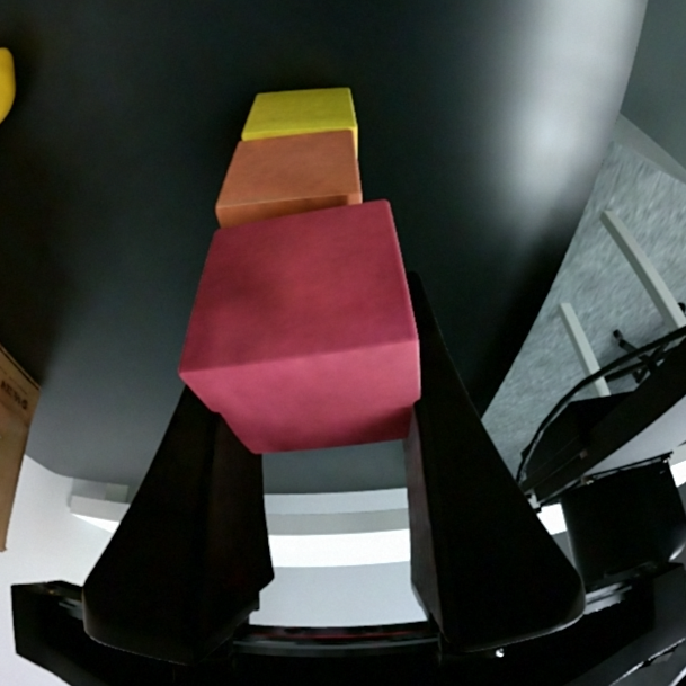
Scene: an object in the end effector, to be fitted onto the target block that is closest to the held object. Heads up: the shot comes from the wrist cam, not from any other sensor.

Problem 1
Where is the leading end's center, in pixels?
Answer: (316, 272)
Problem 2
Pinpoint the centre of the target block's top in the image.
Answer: (296, 256)
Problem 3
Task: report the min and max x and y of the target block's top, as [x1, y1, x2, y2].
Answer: [212, 192, 367, 306]
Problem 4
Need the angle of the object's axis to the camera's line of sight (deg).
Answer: 45°
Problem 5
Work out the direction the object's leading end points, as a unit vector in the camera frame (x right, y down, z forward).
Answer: [-0.05, -0.72, 0.69]
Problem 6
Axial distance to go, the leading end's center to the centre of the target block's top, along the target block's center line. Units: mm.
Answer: 11.1 mm
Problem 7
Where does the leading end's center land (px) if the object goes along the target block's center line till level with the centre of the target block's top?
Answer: (316, 240)
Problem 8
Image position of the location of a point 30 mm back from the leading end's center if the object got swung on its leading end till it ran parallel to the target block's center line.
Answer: (317, 390)
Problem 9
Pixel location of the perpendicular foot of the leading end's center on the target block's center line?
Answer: (295, 288)
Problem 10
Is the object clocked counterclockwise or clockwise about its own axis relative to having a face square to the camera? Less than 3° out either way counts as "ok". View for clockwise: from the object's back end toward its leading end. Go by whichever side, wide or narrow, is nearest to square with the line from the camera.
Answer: counterclockwise
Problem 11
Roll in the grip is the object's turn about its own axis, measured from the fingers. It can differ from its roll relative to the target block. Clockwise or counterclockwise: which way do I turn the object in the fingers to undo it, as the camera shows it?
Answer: clockwise
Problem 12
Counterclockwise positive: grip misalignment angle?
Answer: +6°
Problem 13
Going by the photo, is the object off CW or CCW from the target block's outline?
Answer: It's off 6° CCW.
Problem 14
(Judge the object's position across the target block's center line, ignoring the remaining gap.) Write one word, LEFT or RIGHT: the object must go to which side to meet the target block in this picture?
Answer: LEFT
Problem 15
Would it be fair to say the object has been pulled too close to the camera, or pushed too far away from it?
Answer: pulled
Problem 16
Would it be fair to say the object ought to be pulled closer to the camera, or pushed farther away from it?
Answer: pushed
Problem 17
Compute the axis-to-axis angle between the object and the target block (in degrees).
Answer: 1°
